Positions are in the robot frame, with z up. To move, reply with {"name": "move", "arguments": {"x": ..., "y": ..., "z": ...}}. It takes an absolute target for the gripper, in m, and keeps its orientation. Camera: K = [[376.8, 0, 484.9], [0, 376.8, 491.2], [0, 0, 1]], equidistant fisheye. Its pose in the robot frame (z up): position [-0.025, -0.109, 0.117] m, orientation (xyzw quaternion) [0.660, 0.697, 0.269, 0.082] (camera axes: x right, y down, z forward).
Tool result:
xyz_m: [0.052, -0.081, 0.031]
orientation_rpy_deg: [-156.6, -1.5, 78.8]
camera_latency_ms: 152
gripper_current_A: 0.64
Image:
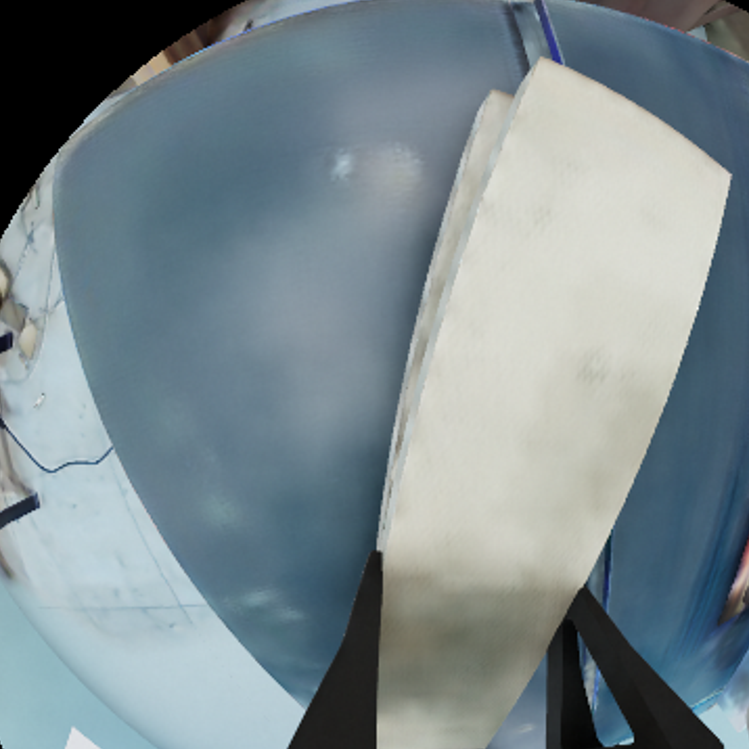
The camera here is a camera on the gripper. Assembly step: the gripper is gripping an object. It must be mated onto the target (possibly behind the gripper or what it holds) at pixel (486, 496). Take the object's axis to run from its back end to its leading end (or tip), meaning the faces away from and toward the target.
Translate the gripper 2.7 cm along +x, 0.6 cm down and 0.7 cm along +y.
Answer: {"name": "move", "arguments": {"x": 0.079, "y": -0.074, "z": 0.025}}
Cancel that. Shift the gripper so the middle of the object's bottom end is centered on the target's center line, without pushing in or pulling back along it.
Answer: {"name": "move", "arguments": {"x": 0.053, "y": -0.081, "z": 0.031}}
